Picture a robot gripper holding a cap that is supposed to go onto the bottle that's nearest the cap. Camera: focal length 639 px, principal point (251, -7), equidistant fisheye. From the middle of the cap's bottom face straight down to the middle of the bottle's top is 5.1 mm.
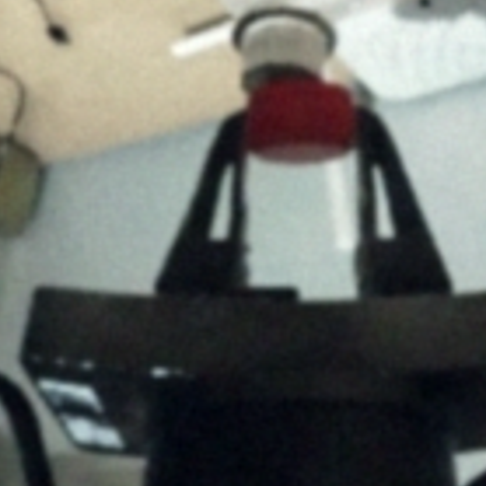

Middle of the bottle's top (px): (281, 85)
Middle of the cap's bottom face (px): (300, 97)
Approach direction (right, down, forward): [0.08, -0.78, 0.62]
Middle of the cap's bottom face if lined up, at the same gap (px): (280, 100)
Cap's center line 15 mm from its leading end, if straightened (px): (297, 144)
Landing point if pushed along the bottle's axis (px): (300, 82)
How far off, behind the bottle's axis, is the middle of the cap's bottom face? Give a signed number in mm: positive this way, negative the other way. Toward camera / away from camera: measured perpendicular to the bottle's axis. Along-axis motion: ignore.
-2.2
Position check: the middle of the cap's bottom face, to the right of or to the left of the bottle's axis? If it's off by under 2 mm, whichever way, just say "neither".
Right
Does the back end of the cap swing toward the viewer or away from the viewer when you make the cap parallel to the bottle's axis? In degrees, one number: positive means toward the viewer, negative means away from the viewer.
11
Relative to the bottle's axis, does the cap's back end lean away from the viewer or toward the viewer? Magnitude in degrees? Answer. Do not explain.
Away, 11°
